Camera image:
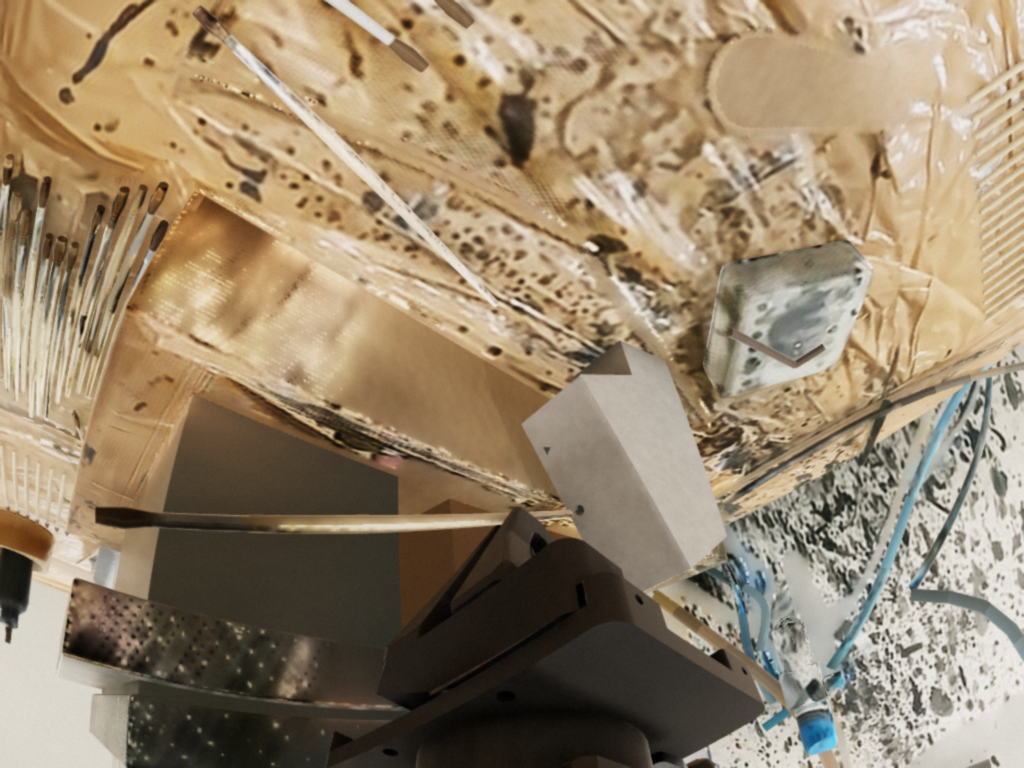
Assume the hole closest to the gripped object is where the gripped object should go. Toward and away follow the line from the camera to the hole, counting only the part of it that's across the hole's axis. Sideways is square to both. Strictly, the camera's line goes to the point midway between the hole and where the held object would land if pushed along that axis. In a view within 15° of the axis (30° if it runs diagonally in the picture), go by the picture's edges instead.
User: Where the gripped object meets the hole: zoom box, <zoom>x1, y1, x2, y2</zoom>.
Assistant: <zoom>520, 460, 620, 560</zoom>
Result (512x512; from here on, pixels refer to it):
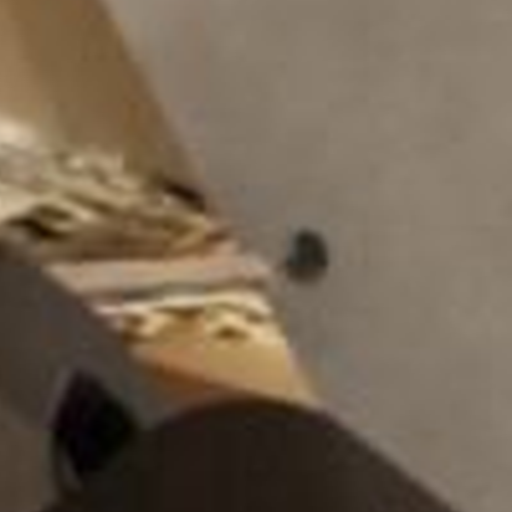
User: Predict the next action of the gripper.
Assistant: Swing the gripped object's rear end 10° down in the image, pivoting on its leading end. Then push it straight in.
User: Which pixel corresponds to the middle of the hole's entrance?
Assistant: (303, 256)
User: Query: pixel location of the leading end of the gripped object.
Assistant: (261, 275)
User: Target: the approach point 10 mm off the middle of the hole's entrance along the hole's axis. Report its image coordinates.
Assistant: (240, 280)
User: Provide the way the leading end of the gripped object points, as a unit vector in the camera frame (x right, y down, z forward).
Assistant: [0.71, 0.13, 0.69]
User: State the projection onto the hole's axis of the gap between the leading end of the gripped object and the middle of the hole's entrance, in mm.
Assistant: 7.3 mm
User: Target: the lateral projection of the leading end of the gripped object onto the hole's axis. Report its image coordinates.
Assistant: (257, 274)
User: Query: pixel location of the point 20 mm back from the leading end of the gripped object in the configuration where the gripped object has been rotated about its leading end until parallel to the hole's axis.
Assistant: (122, 326)
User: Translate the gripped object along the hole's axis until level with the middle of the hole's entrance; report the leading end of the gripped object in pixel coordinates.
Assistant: (308, 257)
